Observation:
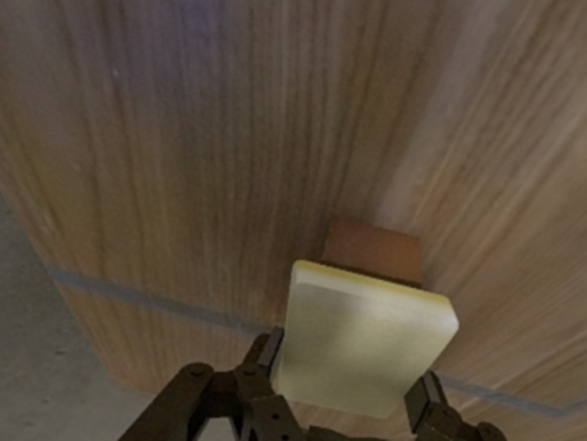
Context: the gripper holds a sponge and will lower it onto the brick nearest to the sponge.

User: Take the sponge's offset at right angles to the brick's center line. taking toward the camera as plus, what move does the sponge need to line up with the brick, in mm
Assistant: -8.6 mm
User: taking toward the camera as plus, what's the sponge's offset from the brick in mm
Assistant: +8.6 mm
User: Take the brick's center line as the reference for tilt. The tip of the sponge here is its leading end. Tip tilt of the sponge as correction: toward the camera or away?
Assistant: As correction, the tip should be tilted 3° toward the camera.
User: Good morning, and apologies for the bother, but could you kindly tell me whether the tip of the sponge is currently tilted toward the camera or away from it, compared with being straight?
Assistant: Away
